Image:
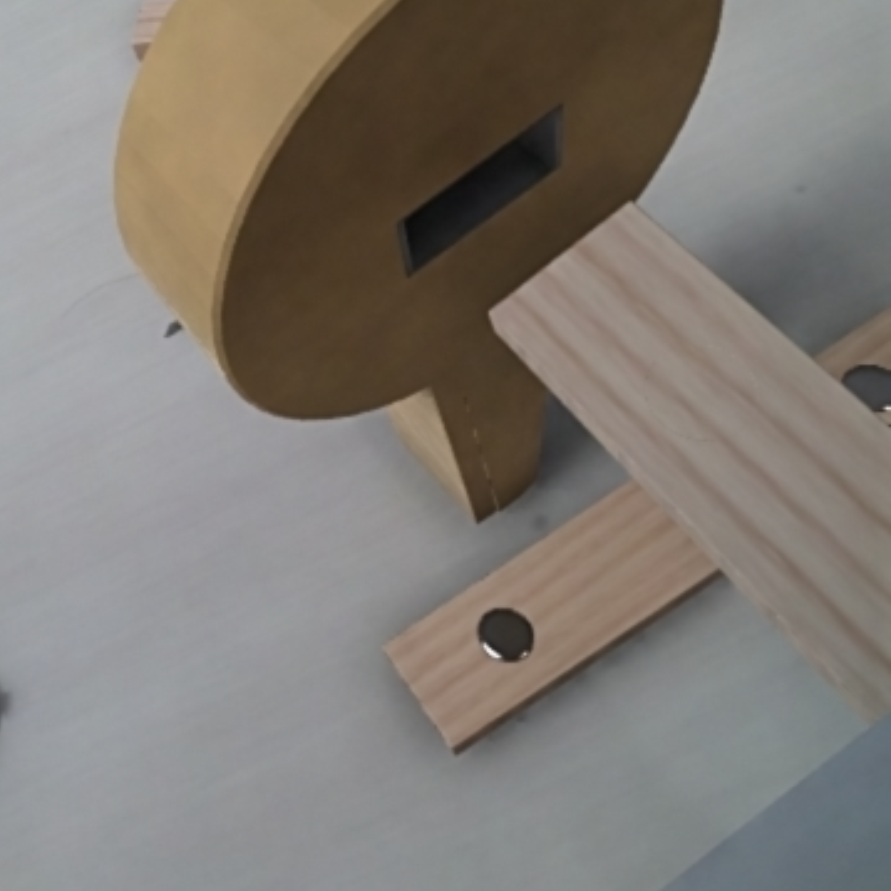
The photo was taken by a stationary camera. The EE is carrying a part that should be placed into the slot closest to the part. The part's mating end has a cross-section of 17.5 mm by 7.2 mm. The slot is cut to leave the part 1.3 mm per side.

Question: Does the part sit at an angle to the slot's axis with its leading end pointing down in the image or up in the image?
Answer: up
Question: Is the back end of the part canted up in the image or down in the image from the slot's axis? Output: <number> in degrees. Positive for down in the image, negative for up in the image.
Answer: 6
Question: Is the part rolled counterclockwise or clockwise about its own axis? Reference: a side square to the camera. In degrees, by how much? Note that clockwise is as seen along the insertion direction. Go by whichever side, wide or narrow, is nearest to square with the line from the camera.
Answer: 11 degrees clockwise
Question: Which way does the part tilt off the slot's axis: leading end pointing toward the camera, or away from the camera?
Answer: toward
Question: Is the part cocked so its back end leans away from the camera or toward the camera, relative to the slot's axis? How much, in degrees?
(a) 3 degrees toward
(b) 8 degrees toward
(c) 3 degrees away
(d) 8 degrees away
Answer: d
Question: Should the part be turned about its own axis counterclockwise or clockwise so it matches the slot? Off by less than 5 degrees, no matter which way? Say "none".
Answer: clockwise
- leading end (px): (559, 266)
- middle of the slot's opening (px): (482, 193)
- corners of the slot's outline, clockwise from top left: (403, 220), (555, 110), (555, 168), (413, 271)
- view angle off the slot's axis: 62 degrees
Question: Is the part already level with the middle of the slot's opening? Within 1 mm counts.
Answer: no
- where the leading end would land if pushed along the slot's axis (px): (481, 206)
